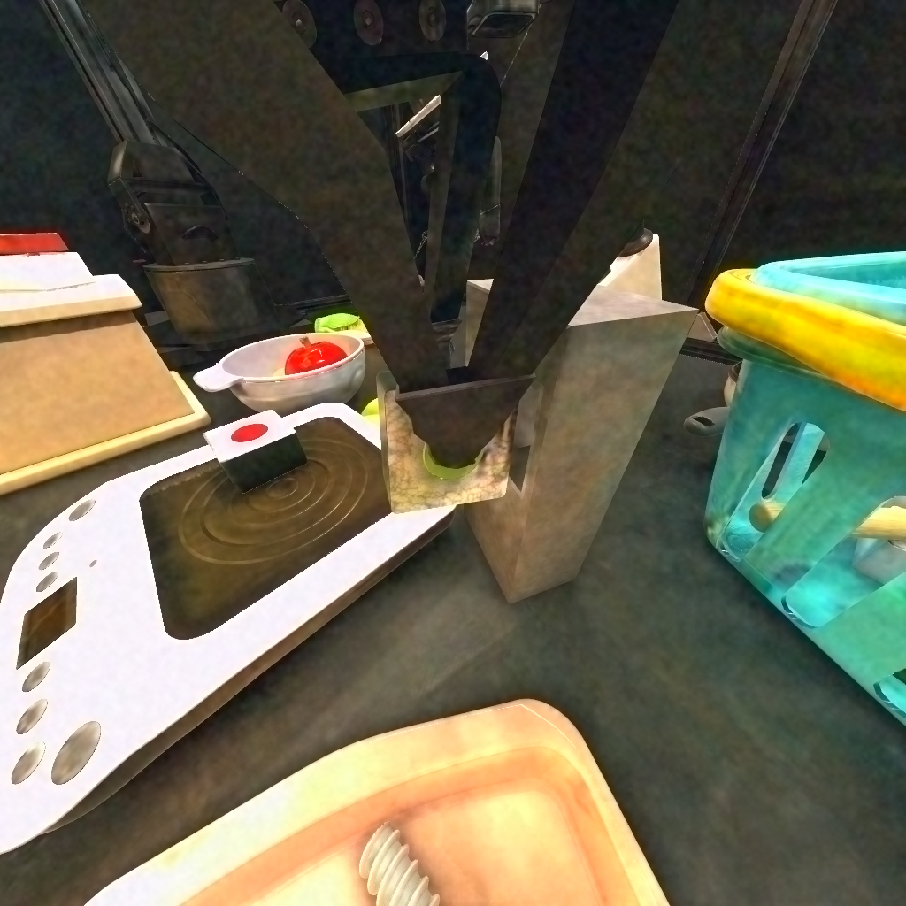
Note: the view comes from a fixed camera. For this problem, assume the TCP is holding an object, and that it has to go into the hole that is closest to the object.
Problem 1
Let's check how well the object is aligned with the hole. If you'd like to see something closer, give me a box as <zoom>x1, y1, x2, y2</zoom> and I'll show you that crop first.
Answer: <zoom>330, 280, 600, 550</zoom>
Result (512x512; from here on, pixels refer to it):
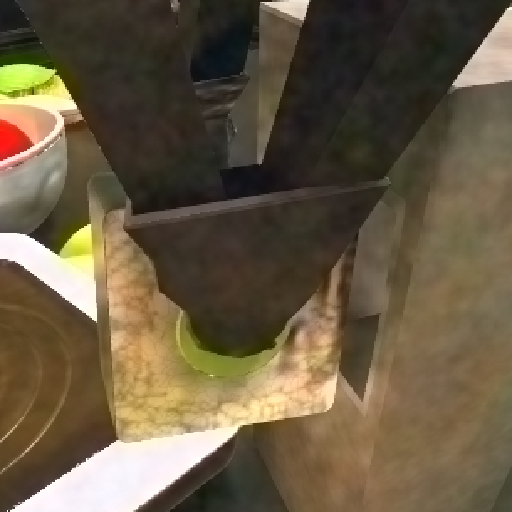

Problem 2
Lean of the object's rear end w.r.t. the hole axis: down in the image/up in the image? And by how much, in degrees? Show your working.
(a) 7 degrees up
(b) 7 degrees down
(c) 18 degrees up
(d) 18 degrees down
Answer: Leading end at (317, 289)
30 mm back along its center line: (147, 304)
If it were straight, that would be at (150, 325)
The difference has a component of 21.7 px up in the image
At about 6.19 px/mm, that's 21.7 / 6.19 = 3.5 mm
Its rear end leans asin(3.5 / 30) = 7° that way, so its leading end points down in the image
So: a

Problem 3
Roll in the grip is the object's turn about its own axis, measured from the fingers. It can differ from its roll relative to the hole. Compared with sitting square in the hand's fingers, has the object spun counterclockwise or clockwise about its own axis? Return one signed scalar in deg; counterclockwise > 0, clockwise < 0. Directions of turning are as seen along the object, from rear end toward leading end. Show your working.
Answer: Across its leading end, its midline runs from (307, 379) to (330, 182)
Square in the fingers, that would run from (298, 366) to (341, 190)
So it's rolled about 12° counterclockwise
So: 12

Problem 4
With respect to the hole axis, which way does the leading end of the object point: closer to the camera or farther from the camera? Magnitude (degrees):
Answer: 2 degrees farther

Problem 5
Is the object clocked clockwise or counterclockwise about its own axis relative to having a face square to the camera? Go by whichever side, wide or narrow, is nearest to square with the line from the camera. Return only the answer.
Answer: clockwise

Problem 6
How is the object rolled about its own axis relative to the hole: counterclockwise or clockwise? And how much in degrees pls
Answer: 10 degrees counterclockwise

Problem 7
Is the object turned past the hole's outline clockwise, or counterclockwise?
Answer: counterclockwise
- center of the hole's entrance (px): (344, 283)
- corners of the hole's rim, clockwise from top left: (323, 155), (398, 214), (363, 404), (308, 329)
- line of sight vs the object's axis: 64 degrees
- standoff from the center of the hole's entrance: 5.2 mm
